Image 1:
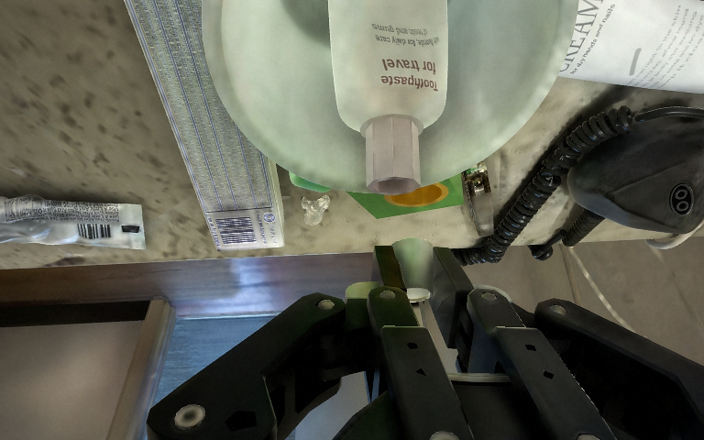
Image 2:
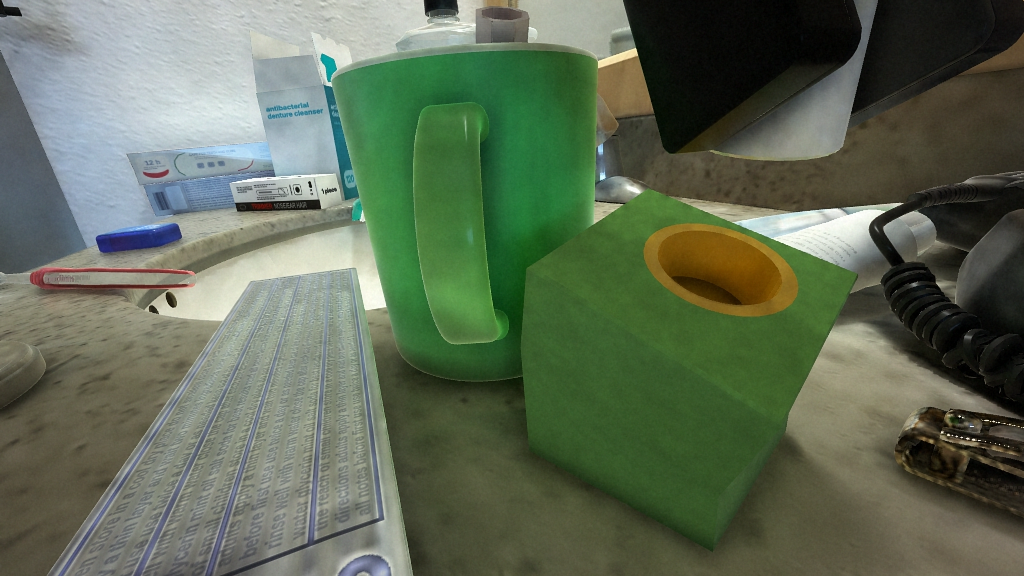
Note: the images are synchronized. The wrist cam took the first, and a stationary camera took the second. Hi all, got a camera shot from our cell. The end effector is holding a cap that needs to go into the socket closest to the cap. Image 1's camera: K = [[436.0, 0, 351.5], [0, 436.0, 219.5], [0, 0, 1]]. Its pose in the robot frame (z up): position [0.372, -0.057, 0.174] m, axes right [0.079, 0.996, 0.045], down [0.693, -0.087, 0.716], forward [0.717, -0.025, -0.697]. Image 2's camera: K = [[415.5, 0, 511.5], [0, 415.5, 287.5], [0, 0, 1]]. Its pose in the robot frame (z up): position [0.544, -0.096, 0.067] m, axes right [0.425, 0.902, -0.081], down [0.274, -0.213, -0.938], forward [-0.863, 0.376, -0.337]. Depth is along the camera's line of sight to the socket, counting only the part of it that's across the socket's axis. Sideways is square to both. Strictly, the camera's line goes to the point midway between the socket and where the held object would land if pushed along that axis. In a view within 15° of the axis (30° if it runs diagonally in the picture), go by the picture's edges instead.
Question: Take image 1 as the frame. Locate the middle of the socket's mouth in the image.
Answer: (415, 194)
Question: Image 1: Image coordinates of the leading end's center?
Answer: (410, 248)
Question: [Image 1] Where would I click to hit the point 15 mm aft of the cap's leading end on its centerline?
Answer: (413, 283)
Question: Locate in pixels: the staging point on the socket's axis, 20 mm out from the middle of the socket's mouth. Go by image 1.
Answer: (419, 241)
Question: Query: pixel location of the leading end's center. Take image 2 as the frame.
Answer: (764, 145)
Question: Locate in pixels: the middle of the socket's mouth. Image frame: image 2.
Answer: (717, 263)
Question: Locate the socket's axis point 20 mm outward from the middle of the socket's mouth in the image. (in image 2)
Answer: (767, 156)
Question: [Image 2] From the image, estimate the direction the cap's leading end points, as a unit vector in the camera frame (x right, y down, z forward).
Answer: [0.06, 0.85, 0.52]
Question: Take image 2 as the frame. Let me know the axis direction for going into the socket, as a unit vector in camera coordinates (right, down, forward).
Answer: [-0.03, 0.74, 0.67]
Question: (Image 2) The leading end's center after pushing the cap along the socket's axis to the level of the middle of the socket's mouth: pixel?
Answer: (707, 271)
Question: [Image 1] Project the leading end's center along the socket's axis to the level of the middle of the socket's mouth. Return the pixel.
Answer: (407, 195)
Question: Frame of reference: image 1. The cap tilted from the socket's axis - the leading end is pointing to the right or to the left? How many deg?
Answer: Left, 1°
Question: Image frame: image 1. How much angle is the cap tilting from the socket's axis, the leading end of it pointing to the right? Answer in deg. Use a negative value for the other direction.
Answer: -1
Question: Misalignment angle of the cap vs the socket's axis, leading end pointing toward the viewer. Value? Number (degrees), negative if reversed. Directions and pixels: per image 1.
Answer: -12
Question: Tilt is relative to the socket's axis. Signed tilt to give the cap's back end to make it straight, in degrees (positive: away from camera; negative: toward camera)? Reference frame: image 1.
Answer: +12°
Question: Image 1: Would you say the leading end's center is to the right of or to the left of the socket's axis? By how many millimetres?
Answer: Left, 3 mm
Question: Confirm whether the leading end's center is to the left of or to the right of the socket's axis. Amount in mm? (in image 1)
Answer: Left, 3 mm
